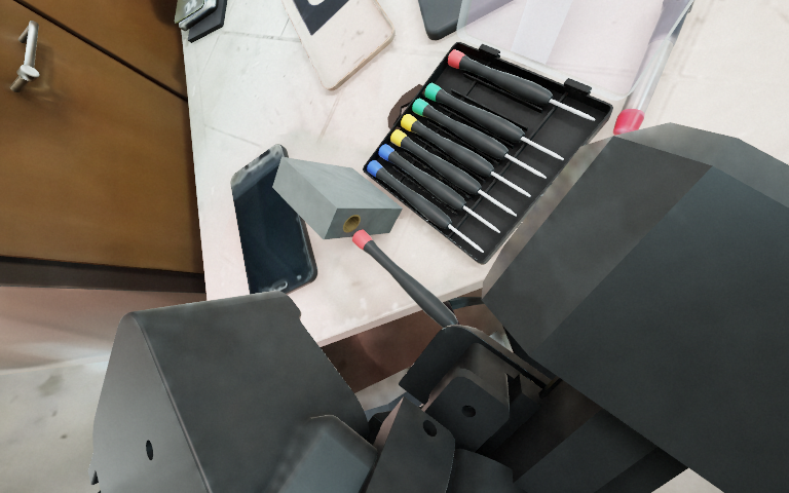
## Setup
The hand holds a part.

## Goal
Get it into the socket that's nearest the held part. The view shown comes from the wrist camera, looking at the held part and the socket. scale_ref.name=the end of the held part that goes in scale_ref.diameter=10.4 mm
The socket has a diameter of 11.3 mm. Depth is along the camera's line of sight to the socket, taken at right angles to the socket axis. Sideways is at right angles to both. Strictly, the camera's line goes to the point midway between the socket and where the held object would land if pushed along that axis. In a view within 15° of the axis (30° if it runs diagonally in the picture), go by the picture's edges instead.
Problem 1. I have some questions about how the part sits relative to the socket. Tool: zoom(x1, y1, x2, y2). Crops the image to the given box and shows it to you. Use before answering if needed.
zoom(310, 190, 420, 300)
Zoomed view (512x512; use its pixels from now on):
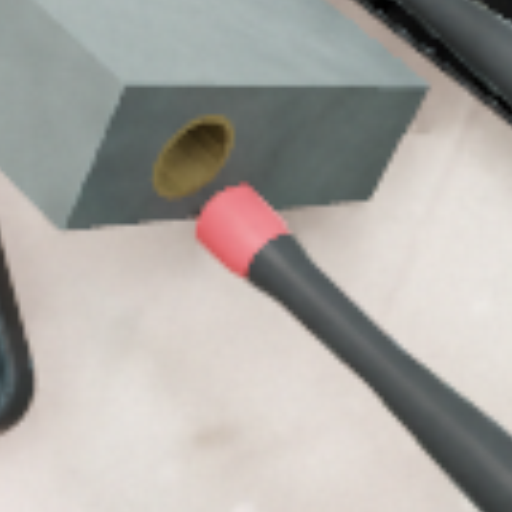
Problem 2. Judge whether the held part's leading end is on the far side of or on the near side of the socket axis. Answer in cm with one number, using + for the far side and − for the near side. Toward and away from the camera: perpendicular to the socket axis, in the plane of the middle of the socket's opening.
0.88
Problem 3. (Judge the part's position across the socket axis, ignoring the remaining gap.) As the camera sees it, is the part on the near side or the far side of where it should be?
the far side
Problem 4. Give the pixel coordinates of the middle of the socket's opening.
(193, 157)
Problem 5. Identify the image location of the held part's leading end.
(220, 212)
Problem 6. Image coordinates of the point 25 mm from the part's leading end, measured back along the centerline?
(340, 324)
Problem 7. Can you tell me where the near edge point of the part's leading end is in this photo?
(205, 198)
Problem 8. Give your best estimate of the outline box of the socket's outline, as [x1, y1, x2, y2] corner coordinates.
[159, 122, 227, 191]
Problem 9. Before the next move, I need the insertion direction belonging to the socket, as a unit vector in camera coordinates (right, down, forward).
[-0.67, -0.60, 0.43]
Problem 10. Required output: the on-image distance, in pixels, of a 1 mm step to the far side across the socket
4.3
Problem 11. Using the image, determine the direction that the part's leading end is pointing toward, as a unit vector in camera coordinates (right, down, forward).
[-0.67, -0.60, 0.43]
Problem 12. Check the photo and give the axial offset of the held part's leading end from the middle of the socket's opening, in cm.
0.35
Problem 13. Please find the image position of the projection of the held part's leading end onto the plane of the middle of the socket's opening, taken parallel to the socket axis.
(205, 197)
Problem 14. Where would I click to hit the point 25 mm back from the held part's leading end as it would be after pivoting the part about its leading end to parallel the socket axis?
(339, 324)
